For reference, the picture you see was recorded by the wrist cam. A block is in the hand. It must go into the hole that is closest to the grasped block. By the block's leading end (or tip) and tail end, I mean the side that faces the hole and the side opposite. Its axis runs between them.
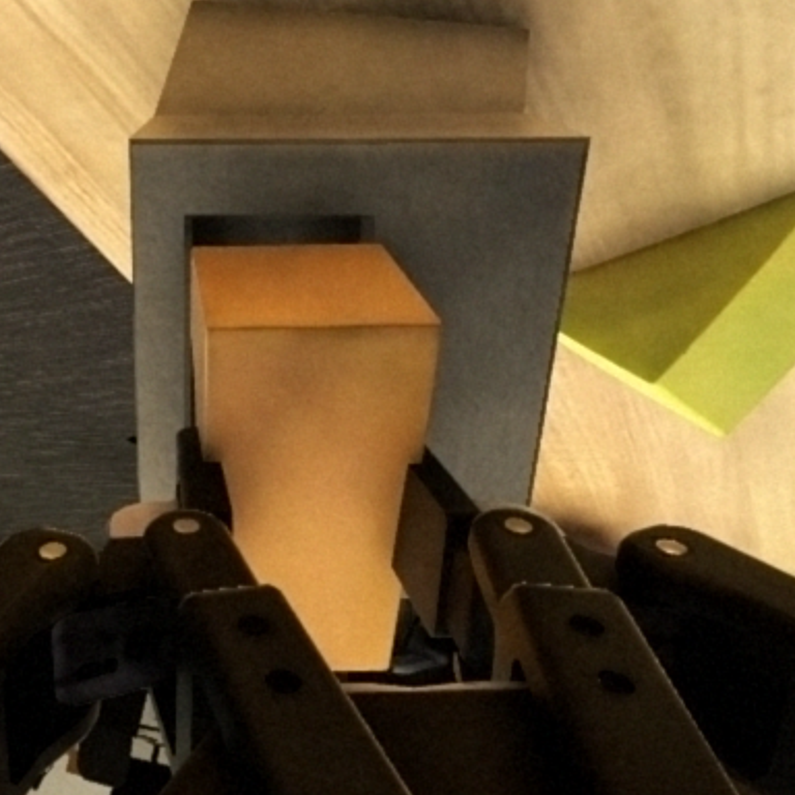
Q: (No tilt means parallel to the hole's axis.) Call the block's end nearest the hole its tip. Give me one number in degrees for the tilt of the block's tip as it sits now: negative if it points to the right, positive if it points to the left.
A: +7°

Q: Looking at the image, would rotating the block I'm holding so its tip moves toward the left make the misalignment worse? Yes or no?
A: Yes

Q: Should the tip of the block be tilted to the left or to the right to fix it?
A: The tip should be tilted to the right.

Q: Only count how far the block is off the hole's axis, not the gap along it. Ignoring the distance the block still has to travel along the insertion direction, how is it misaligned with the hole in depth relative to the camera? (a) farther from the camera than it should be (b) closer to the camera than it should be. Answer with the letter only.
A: a

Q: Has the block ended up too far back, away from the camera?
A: Yes

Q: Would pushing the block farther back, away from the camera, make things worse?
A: Yes

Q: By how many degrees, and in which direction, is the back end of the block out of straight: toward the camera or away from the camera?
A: 6°, away from the camera
